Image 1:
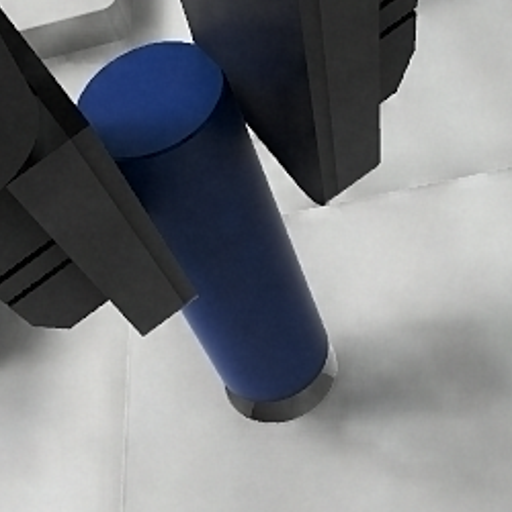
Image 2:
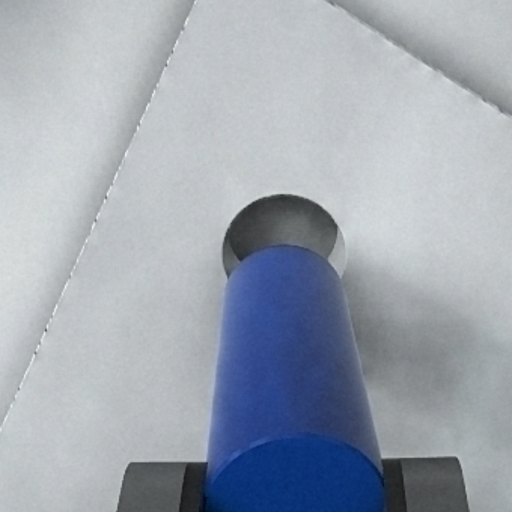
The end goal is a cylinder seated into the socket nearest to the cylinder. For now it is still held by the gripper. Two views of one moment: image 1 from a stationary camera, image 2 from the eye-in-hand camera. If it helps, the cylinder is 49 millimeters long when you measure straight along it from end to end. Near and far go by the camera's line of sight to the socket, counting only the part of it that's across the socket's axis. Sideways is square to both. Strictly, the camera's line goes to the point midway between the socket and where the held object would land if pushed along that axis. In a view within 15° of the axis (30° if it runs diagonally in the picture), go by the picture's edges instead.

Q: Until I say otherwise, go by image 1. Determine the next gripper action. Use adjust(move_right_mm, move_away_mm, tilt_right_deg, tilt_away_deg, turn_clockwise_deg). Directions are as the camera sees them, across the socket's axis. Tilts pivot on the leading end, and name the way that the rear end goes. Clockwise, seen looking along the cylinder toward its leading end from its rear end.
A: adjust(-0.3, 3.2, 0, 1, 0)
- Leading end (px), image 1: (273, 354)
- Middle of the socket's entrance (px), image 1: (279, 372)
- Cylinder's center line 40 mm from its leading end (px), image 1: (178, 159)
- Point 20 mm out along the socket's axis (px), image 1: (242, 295)
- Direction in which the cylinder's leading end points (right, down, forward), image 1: [0.26, 0.49, 0.83]
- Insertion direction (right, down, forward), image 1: [0.26, 0.50, 0.83]
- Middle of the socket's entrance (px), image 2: (284, 255)
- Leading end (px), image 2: (284, 302)
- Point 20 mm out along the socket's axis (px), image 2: (288, 308)
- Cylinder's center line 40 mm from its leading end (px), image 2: (293, 461)
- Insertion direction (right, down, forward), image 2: [-0.07, -0.48, 0.87]
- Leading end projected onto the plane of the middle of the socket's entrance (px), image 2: (283, 278)
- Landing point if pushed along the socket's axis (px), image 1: (289, 387)
